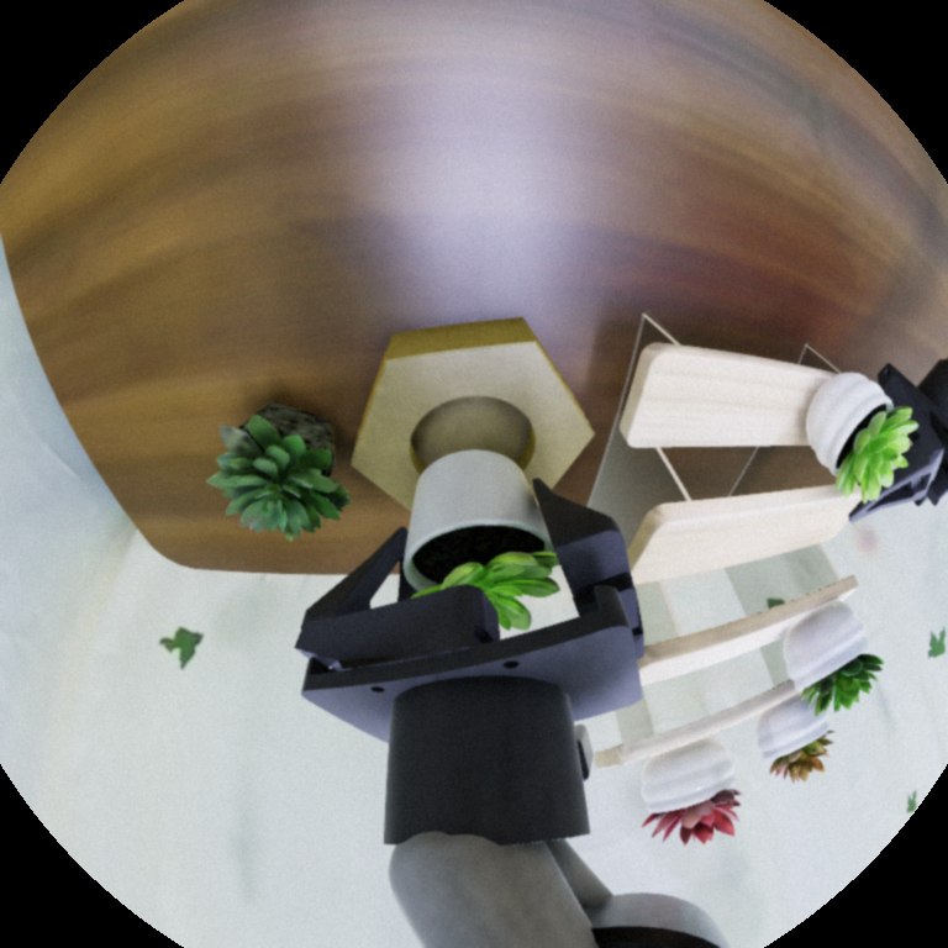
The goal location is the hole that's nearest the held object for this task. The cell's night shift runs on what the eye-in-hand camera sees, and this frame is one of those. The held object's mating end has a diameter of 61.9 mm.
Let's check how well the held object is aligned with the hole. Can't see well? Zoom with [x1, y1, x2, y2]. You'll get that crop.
[320, 340, 640, 660]
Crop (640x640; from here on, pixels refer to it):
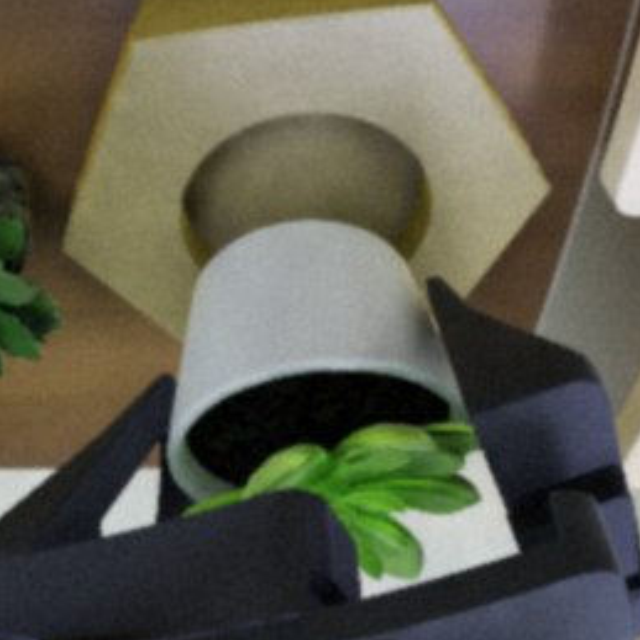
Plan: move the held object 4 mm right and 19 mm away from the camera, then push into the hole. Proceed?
No. That move goes the wrong way. Move the held object 4 mm right and 19 mm toward the camera. Then guide it straight in.
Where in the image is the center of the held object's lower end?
(303, 300)
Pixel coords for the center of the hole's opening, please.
(307, 219)
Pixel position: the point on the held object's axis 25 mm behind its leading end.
(311, 371)
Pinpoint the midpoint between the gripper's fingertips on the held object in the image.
(303, 345)
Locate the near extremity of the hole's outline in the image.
(294, 113)
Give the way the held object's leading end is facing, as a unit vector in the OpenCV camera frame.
[-0.09, -0.69, 0.72]
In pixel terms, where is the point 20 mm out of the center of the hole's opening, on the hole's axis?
(314, 272)
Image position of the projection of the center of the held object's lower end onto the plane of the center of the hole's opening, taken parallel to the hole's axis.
(300, 272)
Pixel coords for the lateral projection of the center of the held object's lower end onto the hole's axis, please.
(310, 247)
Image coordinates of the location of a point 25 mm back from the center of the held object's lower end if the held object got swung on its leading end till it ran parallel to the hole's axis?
(311, 372)
